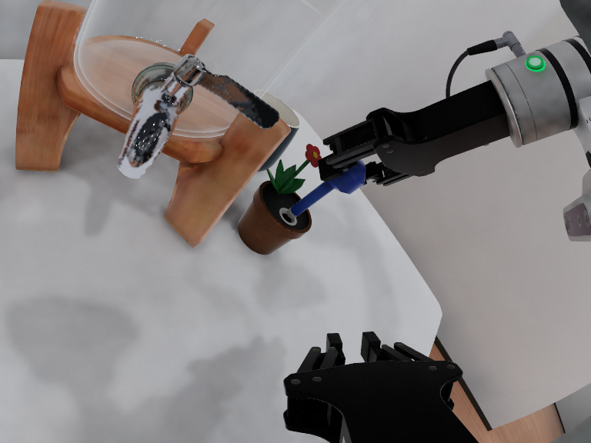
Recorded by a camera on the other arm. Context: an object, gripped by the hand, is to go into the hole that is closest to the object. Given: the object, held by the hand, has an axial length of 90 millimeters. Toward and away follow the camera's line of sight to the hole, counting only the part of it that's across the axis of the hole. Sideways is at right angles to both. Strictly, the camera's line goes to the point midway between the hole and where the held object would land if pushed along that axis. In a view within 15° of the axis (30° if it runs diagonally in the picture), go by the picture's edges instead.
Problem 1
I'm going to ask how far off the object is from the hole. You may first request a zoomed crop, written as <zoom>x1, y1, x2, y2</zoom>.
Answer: <zoom>250, 170, 350, 270</zoom>
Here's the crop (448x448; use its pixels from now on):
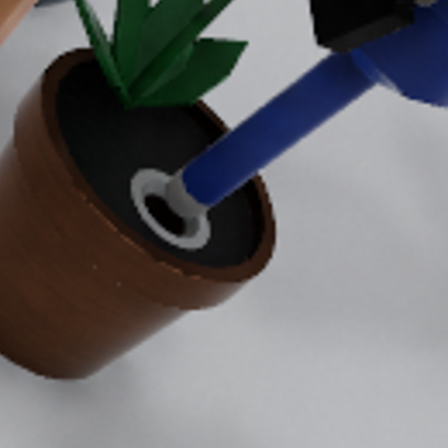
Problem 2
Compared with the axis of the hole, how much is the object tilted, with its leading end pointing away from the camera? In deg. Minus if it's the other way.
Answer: 5
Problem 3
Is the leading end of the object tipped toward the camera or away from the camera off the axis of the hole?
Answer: away
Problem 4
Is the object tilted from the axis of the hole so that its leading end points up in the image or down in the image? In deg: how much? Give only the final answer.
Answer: 5° up
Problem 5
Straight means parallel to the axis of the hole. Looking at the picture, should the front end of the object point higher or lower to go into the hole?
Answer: lower
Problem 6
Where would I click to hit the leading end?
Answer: (178, 201)
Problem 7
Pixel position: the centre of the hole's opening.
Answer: (171, 208)
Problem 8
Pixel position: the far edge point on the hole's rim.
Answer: (183, 196)
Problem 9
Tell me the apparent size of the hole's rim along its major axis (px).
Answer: 68
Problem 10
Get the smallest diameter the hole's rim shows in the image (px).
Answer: 36
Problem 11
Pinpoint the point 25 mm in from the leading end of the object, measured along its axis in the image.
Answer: (255, 143)
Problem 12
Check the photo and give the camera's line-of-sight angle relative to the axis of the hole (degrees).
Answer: 58
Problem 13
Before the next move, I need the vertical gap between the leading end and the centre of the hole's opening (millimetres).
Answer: 3.1
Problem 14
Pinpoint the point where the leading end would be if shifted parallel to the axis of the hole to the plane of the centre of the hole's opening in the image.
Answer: (170, 209)
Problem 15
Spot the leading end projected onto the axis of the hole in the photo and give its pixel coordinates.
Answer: (179, 200)
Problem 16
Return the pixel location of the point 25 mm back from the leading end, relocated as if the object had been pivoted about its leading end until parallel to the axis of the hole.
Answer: (251, 131)
